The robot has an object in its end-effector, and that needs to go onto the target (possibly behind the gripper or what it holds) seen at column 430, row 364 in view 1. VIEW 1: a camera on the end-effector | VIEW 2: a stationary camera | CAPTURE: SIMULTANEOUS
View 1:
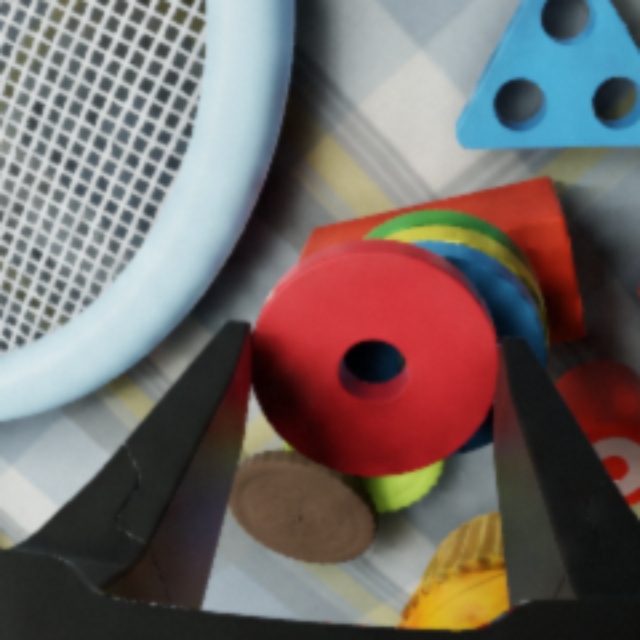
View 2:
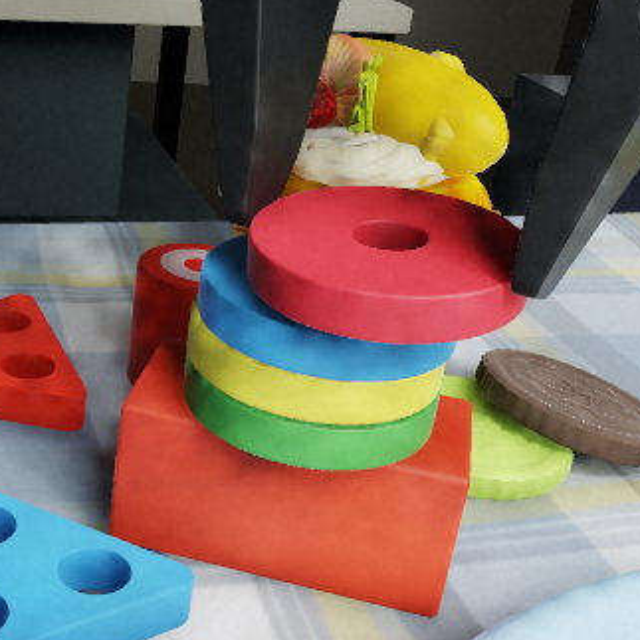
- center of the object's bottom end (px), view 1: [375, 353]
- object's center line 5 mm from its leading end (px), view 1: [374, 365]
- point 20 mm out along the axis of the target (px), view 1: [425, 423]
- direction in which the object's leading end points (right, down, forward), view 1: [0.07, -0.33, 0.94]
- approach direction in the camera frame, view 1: [0.12, -0.39, 0.91]
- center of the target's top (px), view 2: [332, 277]
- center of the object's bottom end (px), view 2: [384, 279]
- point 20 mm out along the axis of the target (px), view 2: [352, 163]
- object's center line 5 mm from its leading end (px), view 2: [387, 251]
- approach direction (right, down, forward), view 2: [-0.11, 0.91, 0.41]
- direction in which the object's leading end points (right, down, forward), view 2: [-0.02, 0.90, 0.44]
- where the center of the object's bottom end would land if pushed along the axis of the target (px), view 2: [380, 302]
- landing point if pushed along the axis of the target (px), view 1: [377, 342]
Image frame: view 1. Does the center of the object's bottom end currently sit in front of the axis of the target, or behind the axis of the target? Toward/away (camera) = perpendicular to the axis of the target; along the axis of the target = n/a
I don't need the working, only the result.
in front
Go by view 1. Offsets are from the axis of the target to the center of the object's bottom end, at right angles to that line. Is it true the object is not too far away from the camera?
Yes
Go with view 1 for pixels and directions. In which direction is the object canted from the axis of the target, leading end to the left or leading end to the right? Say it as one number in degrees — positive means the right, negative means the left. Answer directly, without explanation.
-3
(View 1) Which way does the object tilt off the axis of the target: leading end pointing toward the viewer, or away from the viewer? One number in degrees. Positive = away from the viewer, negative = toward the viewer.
5
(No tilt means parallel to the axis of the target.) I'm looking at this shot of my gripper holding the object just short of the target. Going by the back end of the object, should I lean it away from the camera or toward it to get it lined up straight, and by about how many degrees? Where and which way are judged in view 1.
Away from the camera, 5°
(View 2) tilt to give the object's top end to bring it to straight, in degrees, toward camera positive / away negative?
-3°
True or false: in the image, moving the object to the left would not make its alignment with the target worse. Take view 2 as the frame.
True
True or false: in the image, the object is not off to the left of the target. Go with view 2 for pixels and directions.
True
